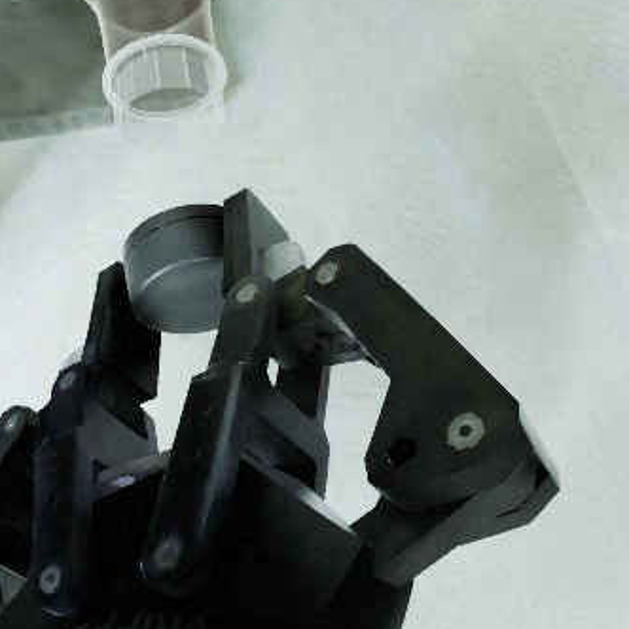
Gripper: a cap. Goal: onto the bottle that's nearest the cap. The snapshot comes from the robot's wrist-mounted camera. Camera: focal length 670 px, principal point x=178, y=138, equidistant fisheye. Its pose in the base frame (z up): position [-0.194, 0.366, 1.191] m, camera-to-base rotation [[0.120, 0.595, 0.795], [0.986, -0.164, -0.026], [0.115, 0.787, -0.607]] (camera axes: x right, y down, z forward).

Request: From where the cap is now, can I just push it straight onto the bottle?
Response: No. Tilt the cap's back end 4° to the left and 6° away from the viewer, pivoting on its leading end. Move the cap 11 mm toward the viewer. Then slide it straight on.
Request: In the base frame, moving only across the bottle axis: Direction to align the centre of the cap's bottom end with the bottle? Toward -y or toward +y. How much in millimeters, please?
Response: 0 mm
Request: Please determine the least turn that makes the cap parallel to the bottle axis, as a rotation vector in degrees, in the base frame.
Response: [4, 6, 0]
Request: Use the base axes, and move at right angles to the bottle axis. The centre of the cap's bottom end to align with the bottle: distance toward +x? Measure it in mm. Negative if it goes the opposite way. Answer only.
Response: -11
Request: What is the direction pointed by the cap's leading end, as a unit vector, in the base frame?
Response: [0.10, -0.07, -0.99]
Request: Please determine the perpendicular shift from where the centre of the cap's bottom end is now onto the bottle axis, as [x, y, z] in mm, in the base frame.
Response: [-11.1, 0.2, 0.0]
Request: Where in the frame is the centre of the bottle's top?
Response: x=170, y=121
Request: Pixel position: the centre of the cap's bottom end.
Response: x=189, y=246
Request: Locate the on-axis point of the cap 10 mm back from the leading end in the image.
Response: x=195, y=276
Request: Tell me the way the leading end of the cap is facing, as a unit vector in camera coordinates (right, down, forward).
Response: [-0.17, -0.71, 0.69]
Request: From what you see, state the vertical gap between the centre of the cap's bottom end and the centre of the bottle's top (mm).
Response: 37
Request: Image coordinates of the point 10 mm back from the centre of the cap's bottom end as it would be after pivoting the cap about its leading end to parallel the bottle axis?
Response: x=193, y=278
